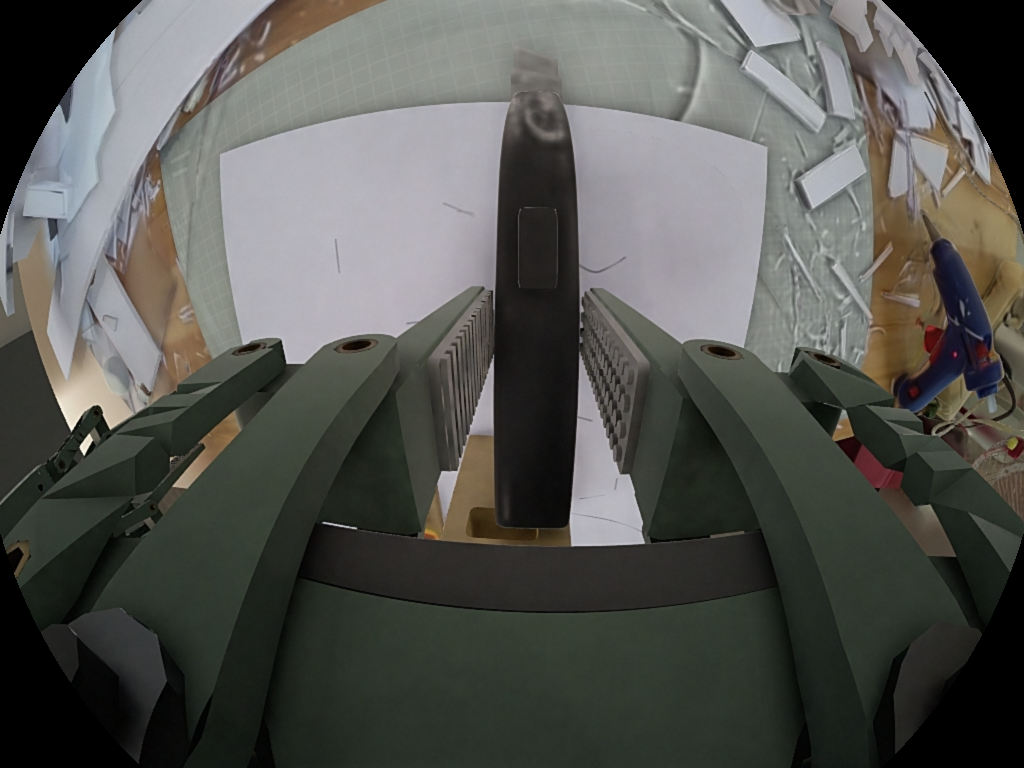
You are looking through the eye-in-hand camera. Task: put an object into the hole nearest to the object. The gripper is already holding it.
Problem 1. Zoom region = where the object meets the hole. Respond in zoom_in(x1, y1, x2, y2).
zoom_in(310, 200, 760, 650)
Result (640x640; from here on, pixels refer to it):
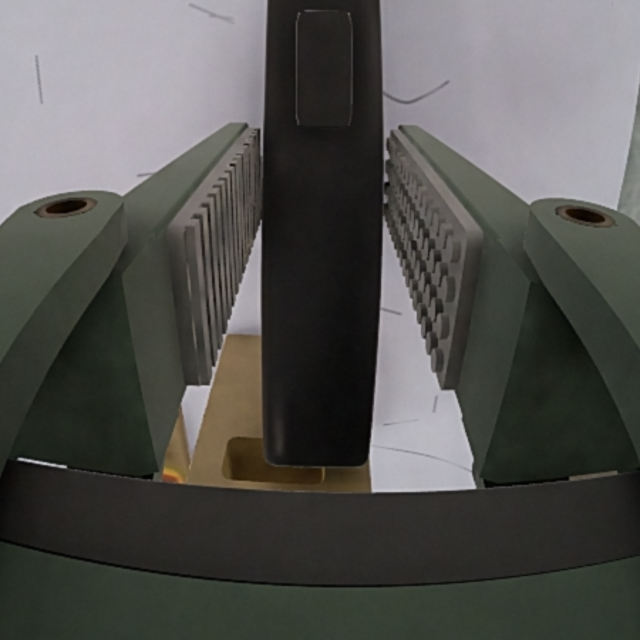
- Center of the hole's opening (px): (274, 460)
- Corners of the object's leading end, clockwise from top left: (268, 434), (364, 436), (368, 470), (263, 467)
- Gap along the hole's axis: 6.0 mm
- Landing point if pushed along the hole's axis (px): (315, 465)
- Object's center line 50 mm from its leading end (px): (320, 283)
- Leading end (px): (316, 452)

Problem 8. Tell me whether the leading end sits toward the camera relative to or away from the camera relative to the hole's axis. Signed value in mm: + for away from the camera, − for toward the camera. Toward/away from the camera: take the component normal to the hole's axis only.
-2.0

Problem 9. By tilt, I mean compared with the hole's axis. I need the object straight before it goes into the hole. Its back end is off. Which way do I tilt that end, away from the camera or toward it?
Toward the camera.

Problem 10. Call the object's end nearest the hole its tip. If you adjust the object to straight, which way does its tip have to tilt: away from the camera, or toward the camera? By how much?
Away from the camera, 12 degrees
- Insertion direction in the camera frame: [-0.01, 0.90, 0.44]
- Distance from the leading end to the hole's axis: 12.2 mm
